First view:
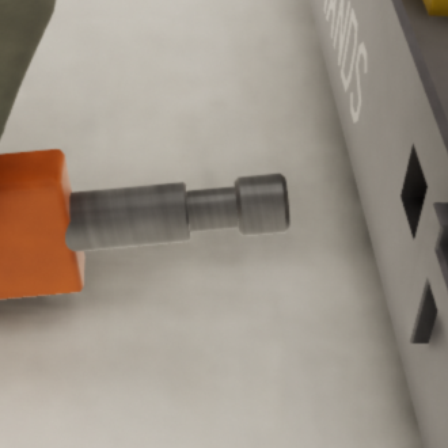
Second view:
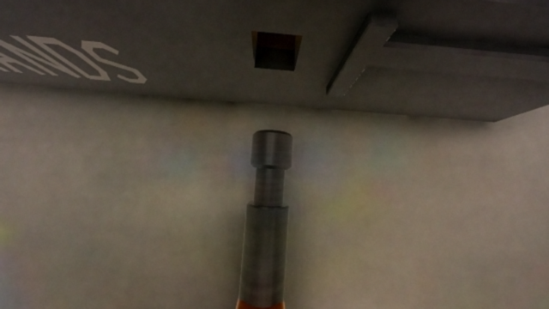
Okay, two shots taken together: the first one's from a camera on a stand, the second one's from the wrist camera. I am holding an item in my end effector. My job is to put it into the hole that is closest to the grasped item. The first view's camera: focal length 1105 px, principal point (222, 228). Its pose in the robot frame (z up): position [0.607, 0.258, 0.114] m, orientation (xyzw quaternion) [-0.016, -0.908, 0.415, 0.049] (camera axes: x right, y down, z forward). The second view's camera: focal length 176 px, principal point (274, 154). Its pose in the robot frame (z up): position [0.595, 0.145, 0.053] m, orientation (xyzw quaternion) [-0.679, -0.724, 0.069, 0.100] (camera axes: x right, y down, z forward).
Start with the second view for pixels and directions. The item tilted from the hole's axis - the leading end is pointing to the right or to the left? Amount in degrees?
0°
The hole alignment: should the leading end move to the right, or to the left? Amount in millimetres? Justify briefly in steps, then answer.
Leading end at (273, 134), hole at (275, 53)
Gap along the axis ≈ 17.1 mm
Pushed straight in, it lands at (277, 59)
Its miss has a component of 2.8 px to the right
Scale that way ≈ 4.71 px/mm
Offset = 2.8 / 4.71 = 0.6 mm
Answer: Left, 0.6 mm
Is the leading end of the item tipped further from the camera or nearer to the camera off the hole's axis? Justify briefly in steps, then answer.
If it were straight, the item would be seen about 70° from end-on
It's seen about 78° from end-on
Its tail end leans 78 - 70 = 8° further from the camera, so its leading end points nearer to the camera
Answer: Nearer
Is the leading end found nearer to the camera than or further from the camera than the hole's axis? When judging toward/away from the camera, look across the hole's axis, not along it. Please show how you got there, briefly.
The second view: leading end at (273, 134), hole at (275, 53)
The first view: leading end at (287, 202), hole at (413, 191)
Let g be the gap along the axis, d the offset away from the second view's camera, and s the offset to the right in the second view
s ≈ 0.6 mm
In the second view it looks 13.6 mm out along the axis: 0.73 g + 0.68 d - 0.01 s = 13.6
In the first view it looks 1.6 mm across the axis (down is positive): 0.79 d + 0.62 s = 1.6
Solving: g = 17.2 mm, d = 1.6 mm
Answer: Further
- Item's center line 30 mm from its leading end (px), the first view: (63, 223)
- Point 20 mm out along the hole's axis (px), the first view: (266, 190)
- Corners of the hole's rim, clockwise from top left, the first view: (413, 142), (427, 186), (414, 241), (401, 196)
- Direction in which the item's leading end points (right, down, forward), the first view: [1.00, -0.09, 0.00]
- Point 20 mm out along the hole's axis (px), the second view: (269, 145)
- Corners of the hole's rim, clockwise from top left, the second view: (251, 30), (302, 35), (294, 70), (254, 67)
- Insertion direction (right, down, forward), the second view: [0.06, -0.97, 0.23]
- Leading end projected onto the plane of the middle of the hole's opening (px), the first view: (412, 203)
